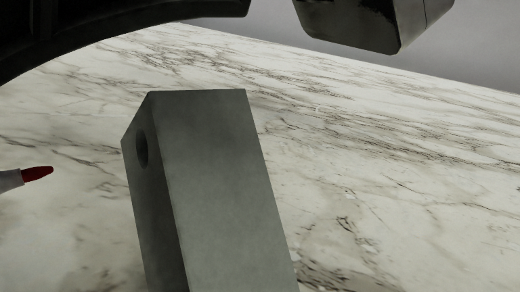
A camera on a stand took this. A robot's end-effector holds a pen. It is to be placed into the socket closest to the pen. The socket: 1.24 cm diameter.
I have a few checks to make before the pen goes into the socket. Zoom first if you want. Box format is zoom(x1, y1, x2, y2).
zoom(0, 20, 220, 240)
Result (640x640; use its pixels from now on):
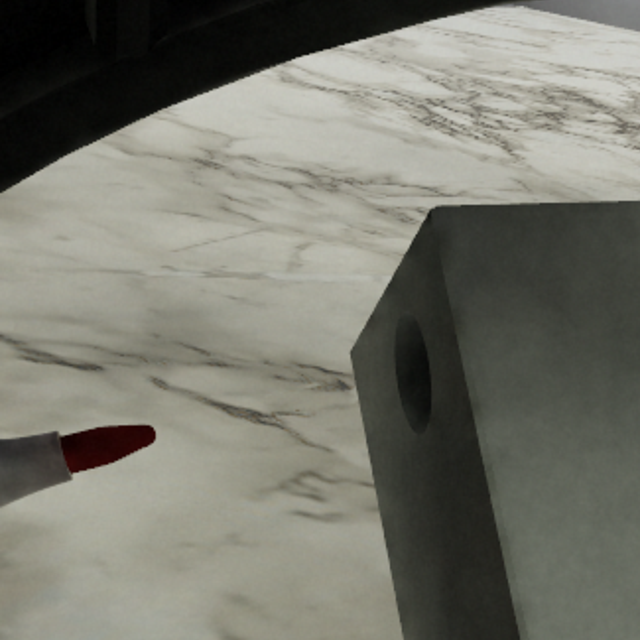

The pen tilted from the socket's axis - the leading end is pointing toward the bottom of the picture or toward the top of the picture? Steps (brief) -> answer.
Leading end at [155, 432]
10 mm back along its center line: [24, 465]
If it were straight, that would be at [19, 449]
The difference has a component of 17.4 px toward the bottom of the picture
At about 11.88 px/mm, that's 17.4 / 11.88 = 1.5 mm
Its tail end leans asin(1.5 / 10) = 9° that way, so its leading end points toward the top of the picture
So: Up

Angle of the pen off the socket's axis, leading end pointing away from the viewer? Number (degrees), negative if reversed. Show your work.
If it were straight, the pen would be seen about 87° from end-on
It's seen about 92° from end-on
Its tail end leans 92 - 87 = 5° away from the viewer, so its leading end points toward the viewer
So: -5
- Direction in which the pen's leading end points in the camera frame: [0.85, -0.25, 0.45]
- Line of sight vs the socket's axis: 75°
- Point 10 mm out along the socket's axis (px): [306, 384]

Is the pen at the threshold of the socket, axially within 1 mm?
No
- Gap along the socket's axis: 22.9 mm
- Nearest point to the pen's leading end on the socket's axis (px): [151, 401]
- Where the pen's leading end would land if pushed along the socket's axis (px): [414, 400]
